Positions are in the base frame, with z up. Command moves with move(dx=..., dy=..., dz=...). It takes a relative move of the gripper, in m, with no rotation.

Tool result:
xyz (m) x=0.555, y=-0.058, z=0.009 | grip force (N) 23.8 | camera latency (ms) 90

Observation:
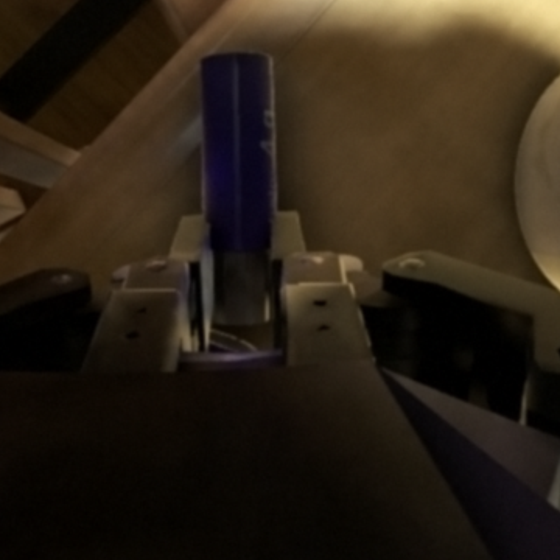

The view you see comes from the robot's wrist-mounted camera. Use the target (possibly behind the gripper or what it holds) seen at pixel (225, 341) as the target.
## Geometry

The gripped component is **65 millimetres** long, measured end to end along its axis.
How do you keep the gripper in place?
move(dx=0.000, dy=0.000, dz=0.000)

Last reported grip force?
23.8 N
